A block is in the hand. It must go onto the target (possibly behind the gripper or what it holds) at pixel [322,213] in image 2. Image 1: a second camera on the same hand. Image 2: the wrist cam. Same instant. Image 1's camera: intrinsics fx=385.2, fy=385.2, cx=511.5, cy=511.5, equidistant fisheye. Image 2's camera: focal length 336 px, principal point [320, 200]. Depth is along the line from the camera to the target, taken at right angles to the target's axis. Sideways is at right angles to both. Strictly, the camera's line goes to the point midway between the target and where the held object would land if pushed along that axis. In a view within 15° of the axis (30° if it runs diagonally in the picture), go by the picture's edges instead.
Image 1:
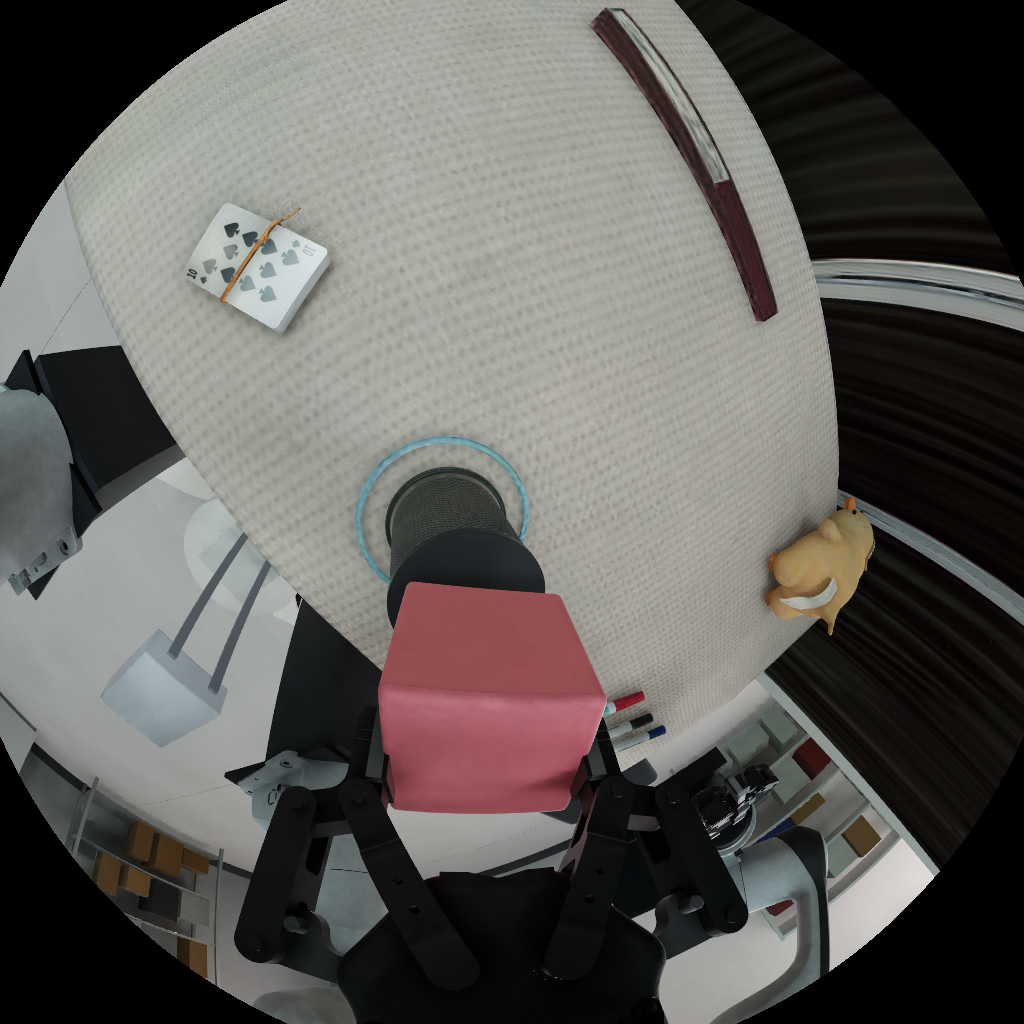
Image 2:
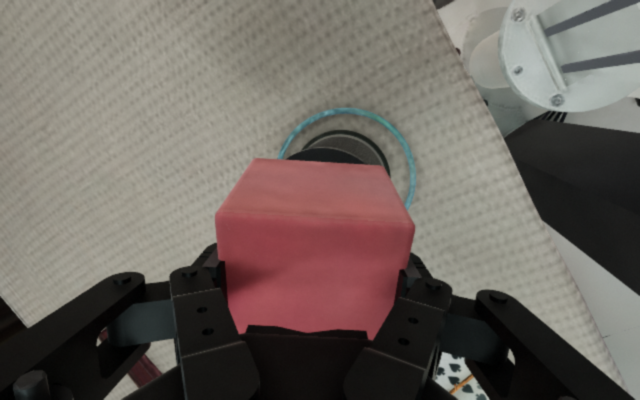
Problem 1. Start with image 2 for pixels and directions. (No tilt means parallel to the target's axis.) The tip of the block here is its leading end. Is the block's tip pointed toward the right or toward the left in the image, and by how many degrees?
Toward the left, 11.5°
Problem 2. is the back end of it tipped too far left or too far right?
right
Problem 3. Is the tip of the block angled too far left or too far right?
Too far left
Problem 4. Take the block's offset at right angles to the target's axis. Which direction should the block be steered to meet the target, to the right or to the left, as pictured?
It should be steered to the right.
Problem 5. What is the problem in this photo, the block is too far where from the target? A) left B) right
A
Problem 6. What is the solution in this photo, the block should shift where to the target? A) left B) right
B
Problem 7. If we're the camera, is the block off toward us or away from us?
toward us
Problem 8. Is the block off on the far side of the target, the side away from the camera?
No
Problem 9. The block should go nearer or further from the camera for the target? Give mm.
Further, 5.3 mm.
